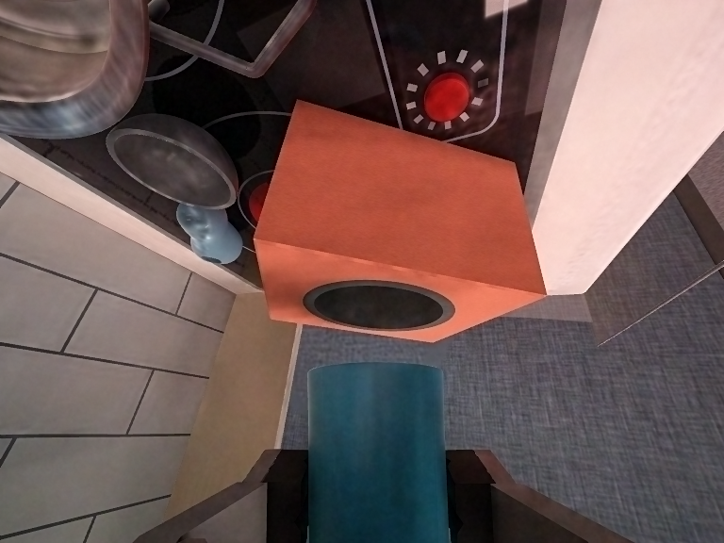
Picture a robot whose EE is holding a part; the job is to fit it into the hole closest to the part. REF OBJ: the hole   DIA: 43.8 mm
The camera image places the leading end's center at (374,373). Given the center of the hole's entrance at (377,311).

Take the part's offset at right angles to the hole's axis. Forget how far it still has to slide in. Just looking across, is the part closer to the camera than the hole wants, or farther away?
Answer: farther away

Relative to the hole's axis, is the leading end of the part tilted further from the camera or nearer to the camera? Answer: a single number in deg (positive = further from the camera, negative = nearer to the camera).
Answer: 1

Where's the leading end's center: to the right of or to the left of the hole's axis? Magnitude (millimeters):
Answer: 0.3 mm right

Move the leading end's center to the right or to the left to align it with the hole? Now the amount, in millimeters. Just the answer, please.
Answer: 0.3 mm left

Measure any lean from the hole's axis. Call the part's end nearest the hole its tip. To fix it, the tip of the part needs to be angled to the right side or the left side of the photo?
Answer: It needs to be angled to the right side.

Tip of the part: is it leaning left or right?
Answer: Left.

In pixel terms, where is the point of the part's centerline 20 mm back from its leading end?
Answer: (376,446)

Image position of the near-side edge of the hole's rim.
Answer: (378,286)

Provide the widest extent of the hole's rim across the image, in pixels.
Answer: 129

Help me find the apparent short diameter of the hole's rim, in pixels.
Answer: 42

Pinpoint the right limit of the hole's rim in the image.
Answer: (441,316)

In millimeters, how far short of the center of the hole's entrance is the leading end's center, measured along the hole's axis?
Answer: 19.8 mm

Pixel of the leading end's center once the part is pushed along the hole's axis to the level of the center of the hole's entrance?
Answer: (378,313)
